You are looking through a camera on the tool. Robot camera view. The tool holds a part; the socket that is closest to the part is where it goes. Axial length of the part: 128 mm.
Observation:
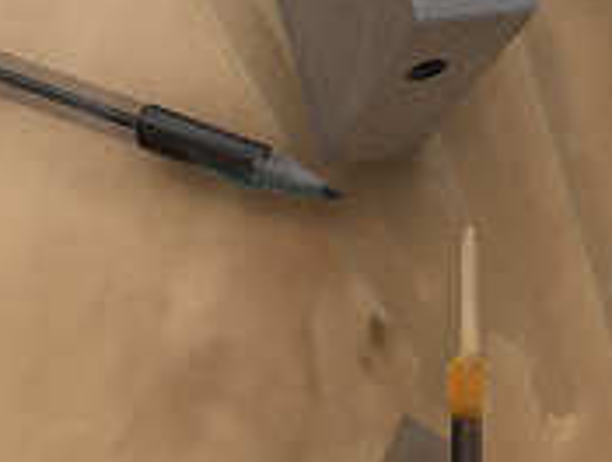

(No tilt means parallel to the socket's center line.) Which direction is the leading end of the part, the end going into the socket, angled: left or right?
right
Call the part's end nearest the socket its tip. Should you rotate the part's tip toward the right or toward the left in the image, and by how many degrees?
Toward the left, 16°
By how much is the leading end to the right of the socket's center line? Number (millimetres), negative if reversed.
0
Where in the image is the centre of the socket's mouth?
[426, 70]
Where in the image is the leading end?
[469, 227]
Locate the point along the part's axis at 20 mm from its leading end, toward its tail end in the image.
[468, 356]
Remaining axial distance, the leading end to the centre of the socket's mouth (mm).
25 mm
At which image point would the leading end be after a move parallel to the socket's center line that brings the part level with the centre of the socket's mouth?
[427, 69]
